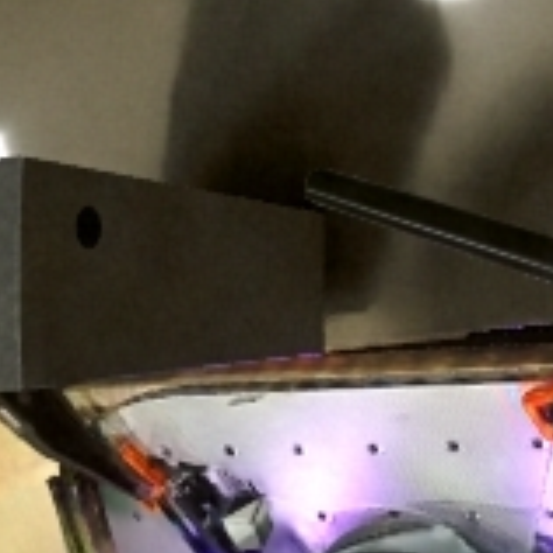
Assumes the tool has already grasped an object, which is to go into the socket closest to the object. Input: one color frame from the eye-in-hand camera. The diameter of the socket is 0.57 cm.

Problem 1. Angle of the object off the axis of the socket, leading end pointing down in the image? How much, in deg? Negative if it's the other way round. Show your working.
Leading end at (312, 183)
30 mm back along its center line: (513, 246)
If it were straight, that would be at (540, 171)
The difference has a component of 72.9 px down in the image
At about 8.62 px/mm, that's 72.9 / 8.62 = 8.5 mm
Its rear end leans asin(8.5 / 30) = 16° that way, so its leading end points up in the image
So: -16

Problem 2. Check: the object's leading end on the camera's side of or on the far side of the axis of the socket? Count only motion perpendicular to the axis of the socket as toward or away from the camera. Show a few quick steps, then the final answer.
Leading end at (312, 183), socket at (88, 227)
Gap along the axis ≈ 31.6 mm
Pushed straight in, it lands at (116, 199)
Its miss has a component of 29.1 px away from the camera
Scale that way ≈ 4.32 px/mm
Offset = 29.1 / 4.32 = 6.7 mm
So: Far side

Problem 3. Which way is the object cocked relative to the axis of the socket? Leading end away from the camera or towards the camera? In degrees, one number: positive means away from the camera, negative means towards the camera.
13
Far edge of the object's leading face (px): (323, 183)
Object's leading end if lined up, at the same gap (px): (289, 211)
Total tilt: 21°
